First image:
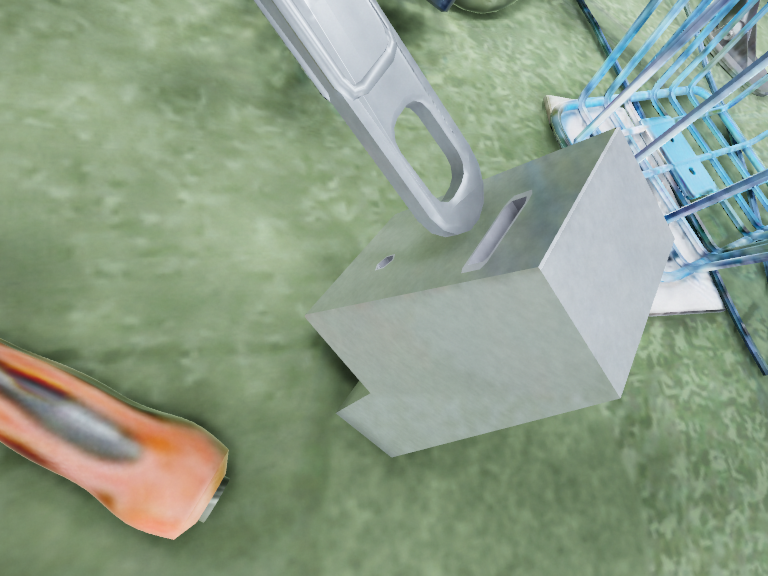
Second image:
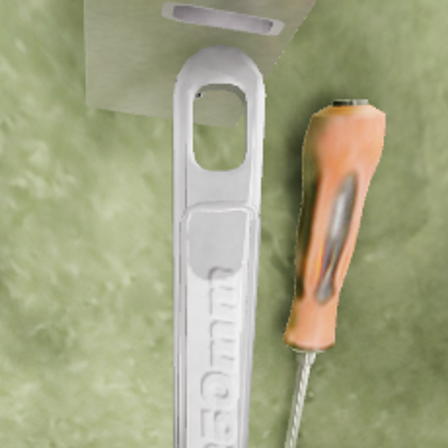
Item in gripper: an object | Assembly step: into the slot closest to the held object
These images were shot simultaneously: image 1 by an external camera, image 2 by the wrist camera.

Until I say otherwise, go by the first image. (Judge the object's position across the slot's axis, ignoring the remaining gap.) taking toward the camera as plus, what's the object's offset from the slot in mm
-2.3 mm

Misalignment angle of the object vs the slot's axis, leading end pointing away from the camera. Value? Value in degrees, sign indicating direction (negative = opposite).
8

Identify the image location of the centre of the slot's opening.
(498, 229)

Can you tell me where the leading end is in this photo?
(472, 221)

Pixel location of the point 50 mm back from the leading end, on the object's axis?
(339, 27)

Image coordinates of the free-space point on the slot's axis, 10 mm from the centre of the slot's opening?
(476, 194)

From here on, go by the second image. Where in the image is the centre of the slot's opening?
(222, 19)

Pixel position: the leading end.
(219, 48)

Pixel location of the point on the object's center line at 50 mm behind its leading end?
(214, 248)

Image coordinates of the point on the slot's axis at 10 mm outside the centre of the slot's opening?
(216, 64)

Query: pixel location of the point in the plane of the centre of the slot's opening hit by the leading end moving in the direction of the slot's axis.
(221, 30)

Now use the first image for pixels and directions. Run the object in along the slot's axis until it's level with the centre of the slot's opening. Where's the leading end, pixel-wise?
(481, 235)
